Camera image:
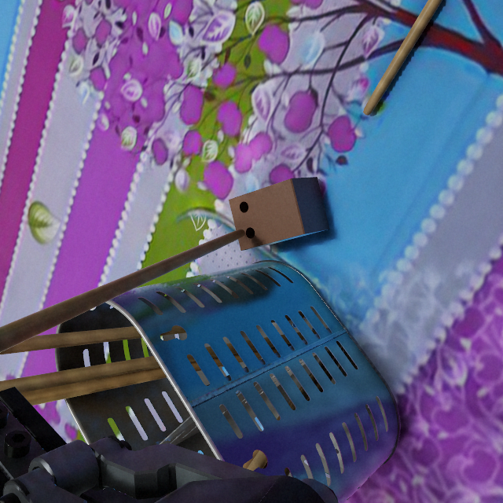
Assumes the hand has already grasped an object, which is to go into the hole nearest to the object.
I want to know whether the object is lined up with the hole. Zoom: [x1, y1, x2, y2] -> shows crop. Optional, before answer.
[170, 170, 270, 270]
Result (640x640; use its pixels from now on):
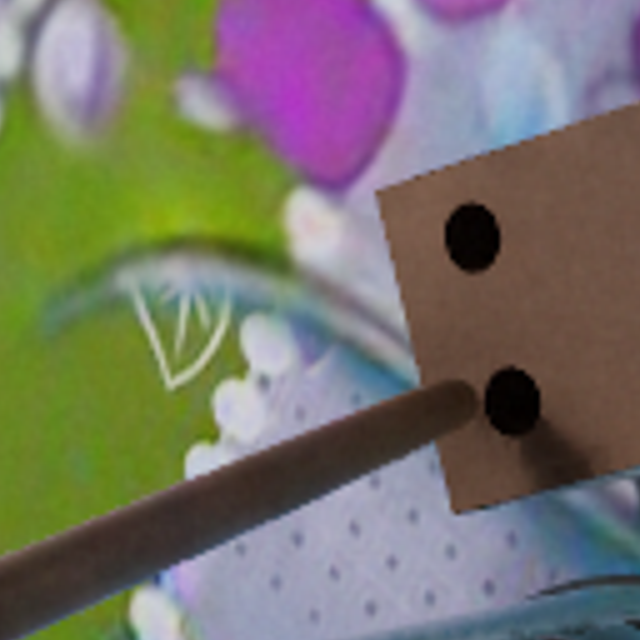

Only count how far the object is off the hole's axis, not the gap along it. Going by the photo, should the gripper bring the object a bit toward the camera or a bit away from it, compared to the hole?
A bit toward the camera, 2.8 mm.

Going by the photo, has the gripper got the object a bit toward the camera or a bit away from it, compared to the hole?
A bit away from the camera, 2.8 mm.

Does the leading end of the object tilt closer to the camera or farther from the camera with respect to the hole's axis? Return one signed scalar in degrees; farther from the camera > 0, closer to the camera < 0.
11

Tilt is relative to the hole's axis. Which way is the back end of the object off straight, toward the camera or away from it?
Toward the camera, by 11°.

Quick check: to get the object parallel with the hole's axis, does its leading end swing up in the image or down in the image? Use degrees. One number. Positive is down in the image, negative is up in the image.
7
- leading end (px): (463, 398)
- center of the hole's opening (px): (512, 402)
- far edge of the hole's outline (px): (484, 407)
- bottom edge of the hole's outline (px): (518, 438)
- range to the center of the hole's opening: 34.6 cm
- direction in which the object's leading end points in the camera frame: [0.41, -0.22, 0.89]
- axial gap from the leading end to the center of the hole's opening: 3.7 mm
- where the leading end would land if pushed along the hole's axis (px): (487, 394)
